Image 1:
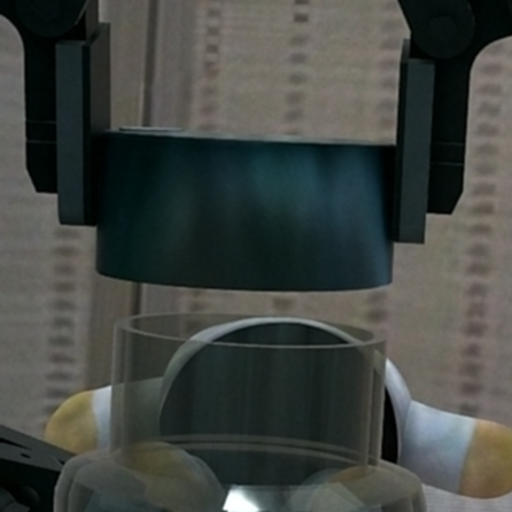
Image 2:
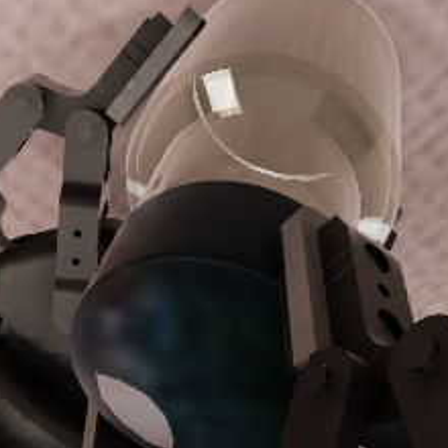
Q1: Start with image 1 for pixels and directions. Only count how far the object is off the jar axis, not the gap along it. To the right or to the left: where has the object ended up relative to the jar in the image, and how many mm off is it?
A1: To the left, 2.1 mm

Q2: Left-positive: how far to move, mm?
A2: -2.1 mm

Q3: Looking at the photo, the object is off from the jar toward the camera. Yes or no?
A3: Yes
